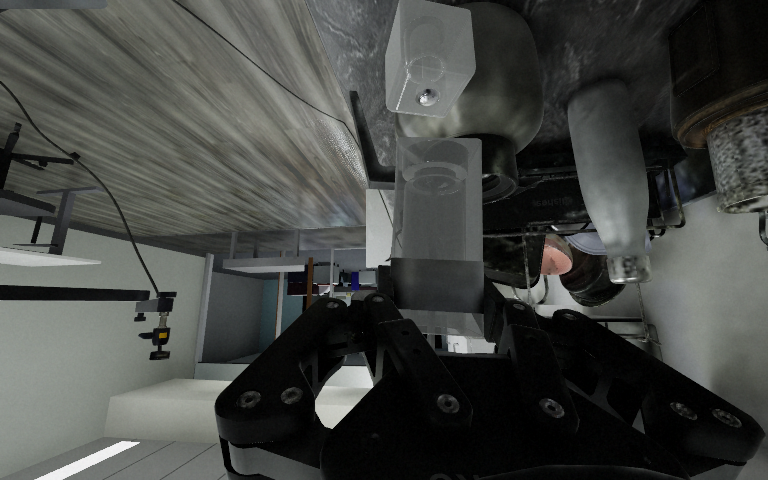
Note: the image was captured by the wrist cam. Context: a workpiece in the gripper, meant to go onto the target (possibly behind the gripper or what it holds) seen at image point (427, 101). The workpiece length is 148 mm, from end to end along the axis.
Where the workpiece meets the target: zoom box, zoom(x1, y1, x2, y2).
zoom(330, 50, 520, 240)
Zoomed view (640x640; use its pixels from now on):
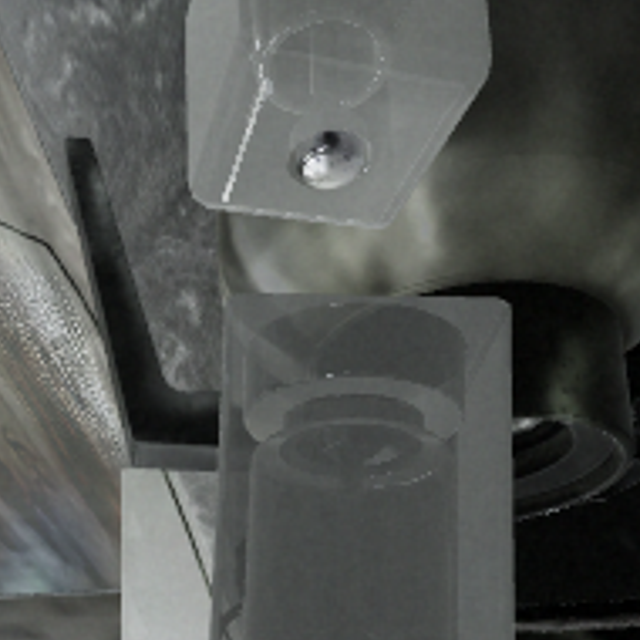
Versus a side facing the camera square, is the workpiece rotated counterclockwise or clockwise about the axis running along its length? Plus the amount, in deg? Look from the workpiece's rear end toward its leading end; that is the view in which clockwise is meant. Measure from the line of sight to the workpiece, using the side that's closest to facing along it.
clockwise, 6 degrees
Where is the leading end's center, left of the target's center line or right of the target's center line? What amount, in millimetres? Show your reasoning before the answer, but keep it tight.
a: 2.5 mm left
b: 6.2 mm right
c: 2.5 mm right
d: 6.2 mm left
Leading end at (353, 359), target at (330, 174)
Gap along the axis ≈ 37.9 mm
Pushed straight on, it lands at (343, 182)
Its miss has a component of 12.9 px right
Scale that way ≈ 5.25 px/mm
Offset = 12.9 / 5.25 = 2.5 mm
=> c
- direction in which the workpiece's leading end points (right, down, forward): [0.05, -0.98, 0.19]
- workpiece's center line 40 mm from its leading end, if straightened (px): (364, 564)
